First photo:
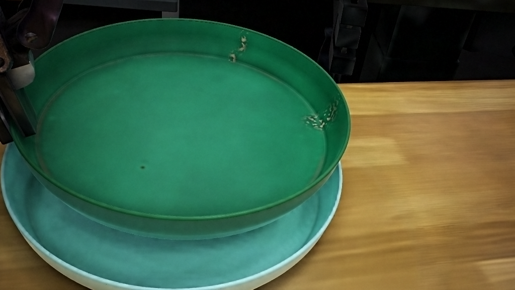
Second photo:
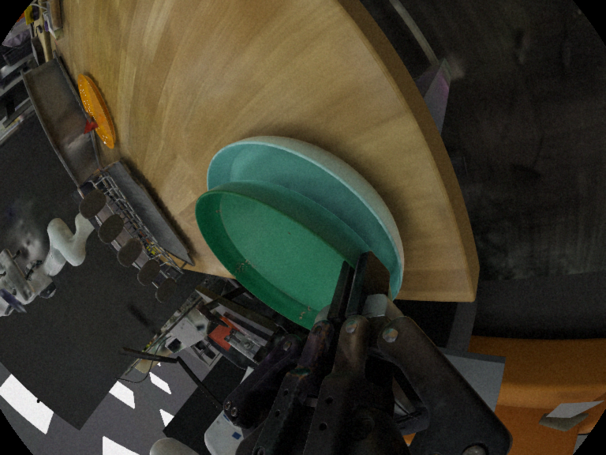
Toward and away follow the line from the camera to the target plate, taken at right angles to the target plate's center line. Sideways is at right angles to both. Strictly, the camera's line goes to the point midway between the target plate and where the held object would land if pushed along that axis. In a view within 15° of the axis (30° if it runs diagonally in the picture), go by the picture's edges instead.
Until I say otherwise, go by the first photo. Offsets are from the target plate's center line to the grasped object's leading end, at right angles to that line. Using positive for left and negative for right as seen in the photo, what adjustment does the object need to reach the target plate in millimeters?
+3 mm
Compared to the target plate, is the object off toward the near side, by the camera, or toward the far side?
Toward the far side, 17 mm.
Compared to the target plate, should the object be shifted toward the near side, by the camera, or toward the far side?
Toward the near side, 17 mm.
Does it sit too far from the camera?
Yes.
